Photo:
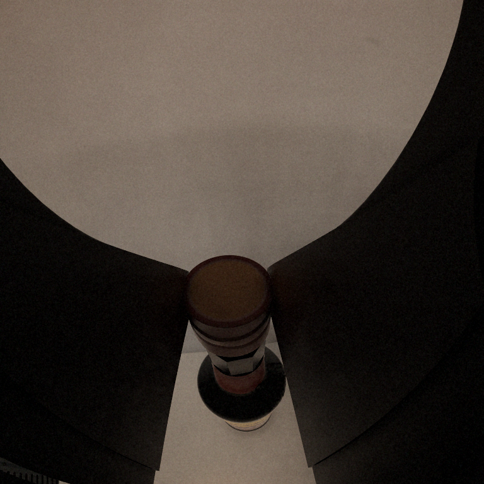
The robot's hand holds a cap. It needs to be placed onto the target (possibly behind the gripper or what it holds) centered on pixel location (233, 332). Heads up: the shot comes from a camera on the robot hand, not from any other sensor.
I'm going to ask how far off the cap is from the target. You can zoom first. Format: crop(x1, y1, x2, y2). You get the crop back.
crop(160, 260, 270, 370)
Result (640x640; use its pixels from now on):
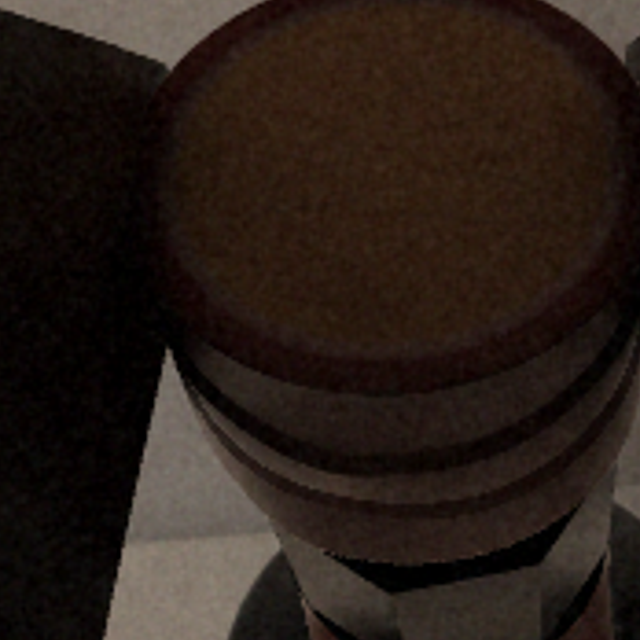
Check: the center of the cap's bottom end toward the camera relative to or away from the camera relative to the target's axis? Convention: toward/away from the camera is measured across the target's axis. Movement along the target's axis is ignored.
away
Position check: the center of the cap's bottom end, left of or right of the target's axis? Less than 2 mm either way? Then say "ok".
ok
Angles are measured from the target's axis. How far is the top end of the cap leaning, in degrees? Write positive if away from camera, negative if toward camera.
+3°
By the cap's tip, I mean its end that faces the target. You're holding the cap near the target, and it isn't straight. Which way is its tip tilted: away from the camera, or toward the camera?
toward
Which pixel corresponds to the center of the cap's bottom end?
(417, 368)
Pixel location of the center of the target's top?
(430, 422)
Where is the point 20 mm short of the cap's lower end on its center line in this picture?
(394, 201)
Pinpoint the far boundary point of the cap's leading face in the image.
(390, 195)
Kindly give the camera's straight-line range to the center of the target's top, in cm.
10.6 cm
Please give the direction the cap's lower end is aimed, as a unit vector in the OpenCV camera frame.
[0.04, 0.76, 0.65]
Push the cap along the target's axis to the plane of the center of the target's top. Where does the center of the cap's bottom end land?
(421, 392)
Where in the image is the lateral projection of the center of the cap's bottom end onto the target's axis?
(426, 399)
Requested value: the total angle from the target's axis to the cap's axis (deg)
3 degrees
